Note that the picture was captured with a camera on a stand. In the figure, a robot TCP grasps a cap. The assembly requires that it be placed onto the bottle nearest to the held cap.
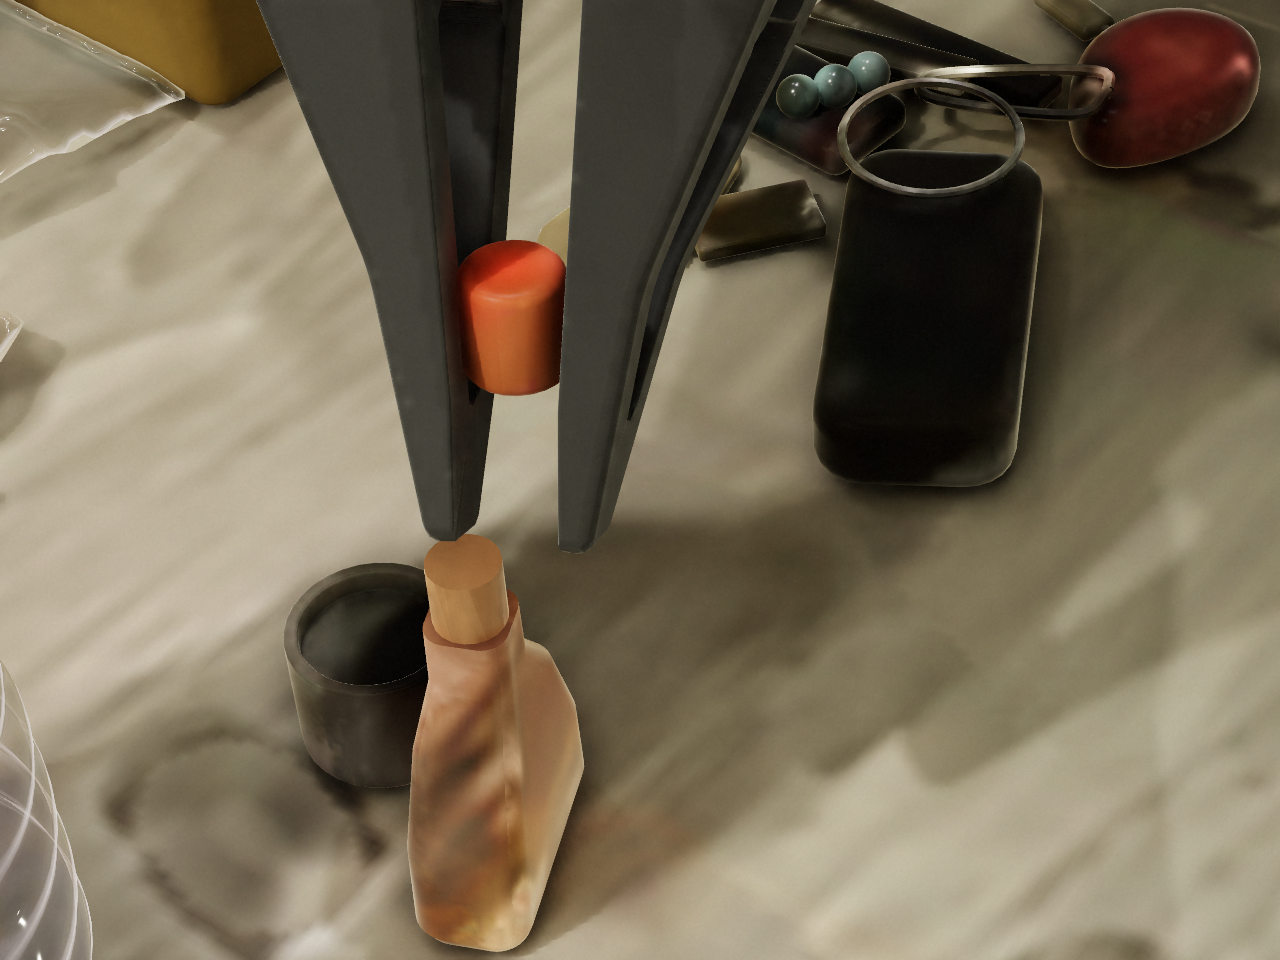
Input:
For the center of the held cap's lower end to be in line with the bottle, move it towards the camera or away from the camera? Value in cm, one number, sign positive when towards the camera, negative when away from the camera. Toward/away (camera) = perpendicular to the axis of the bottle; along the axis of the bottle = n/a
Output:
-0.23

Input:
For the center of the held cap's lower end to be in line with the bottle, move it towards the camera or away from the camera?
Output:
away

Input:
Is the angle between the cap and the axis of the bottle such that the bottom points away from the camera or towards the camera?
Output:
towards

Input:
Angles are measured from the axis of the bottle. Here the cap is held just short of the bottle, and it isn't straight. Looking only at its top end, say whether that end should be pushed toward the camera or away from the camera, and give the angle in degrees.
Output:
Toward the camera, 4.0°
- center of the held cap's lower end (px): (519,365)
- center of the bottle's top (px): (463,561)
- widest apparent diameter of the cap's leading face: 114 px
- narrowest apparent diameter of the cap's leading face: 70 px
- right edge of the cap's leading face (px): (576,359)
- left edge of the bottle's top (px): (423,567)
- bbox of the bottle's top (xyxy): [423, 534, 501, 590]
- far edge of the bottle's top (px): (459,534)
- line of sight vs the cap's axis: 52.0°
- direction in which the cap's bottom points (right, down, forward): [0.04, 0.76, 0.65]
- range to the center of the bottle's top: 35.3 cm
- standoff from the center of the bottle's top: 3.20 cm
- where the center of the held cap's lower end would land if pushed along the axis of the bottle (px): (542,566)
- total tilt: 4.2°
